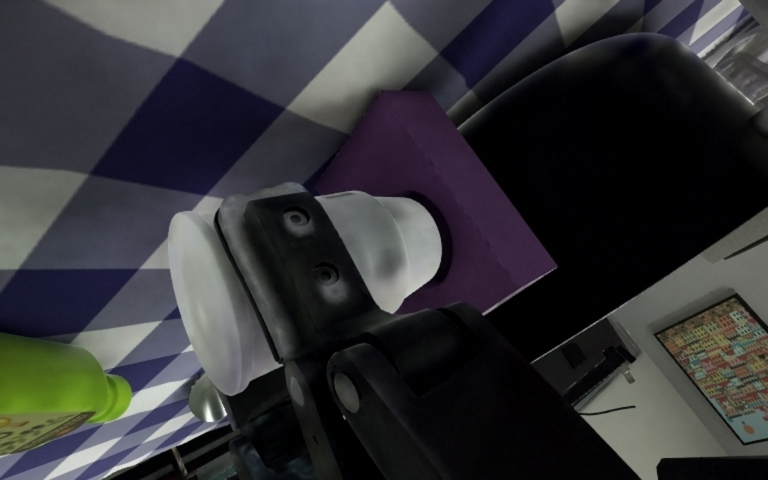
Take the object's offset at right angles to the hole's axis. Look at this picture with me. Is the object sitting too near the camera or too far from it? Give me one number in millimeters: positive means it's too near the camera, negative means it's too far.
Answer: +10.2 mm
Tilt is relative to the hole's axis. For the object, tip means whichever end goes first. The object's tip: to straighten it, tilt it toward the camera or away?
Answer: Away, by 8.5°.
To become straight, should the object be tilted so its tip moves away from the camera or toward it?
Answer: It should be tilted so its tip moves away from the camera.
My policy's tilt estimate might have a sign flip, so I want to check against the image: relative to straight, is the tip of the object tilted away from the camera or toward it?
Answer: The tip is tilted toward the camera.
